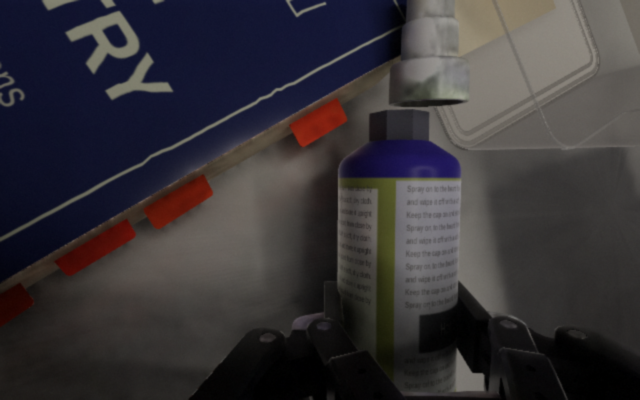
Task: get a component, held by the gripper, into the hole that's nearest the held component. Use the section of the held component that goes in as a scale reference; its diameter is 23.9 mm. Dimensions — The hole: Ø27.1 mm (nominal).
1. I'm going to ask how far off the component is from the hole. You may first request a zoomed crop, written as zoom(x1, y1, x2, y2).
zoom(270, 50, 520, 300)
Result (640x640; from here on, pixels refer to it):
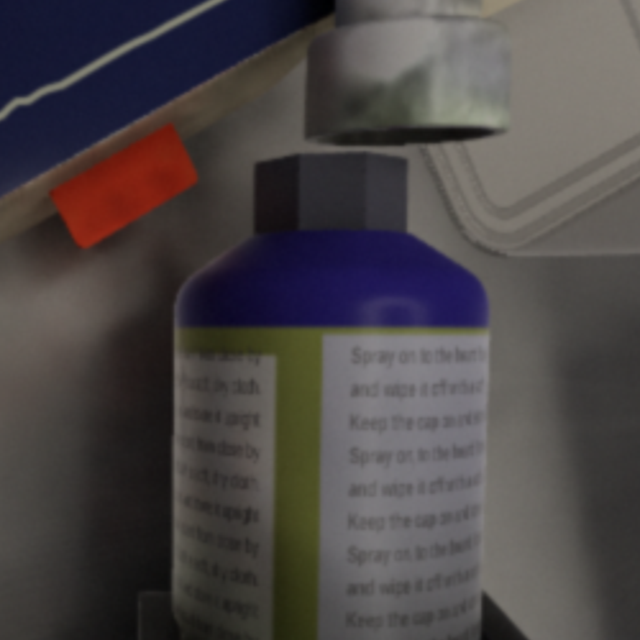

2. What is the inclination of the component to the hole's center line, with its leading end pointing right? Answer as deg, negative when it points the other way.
-0.2

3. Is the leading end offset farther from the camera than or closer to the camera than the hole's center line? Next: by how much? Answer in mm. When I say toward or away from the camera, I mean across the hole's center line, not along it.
Hard to tell from this view: somewhere between 9.0 mm closer and 7.0 mm farther. A closer look or another angle would help.

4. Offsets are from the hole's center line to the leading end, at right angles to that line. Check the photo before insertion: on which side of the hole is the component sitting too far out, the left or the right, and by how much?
The left, 11.6 mm

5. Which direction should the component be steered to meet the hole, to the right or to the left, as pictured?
It should be steered to the right.

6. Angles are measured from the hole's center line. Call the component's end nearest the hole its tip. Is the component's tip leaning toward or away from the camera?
It's leaning away from the camera.
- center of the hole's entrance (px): x=403, y=136
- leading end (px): x=328, y=166
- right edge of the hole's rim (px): x=495, y=132
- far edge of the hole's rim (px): x=400, y=144
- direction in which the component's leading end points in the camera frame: [0.00, -1.00, -0.06]
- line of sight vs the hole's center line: 84.8°
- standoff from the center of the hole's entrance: 4.0 mm
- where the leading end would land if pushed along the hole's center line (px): x=329, y=141
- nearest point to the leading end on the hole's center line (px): x=402, y=162
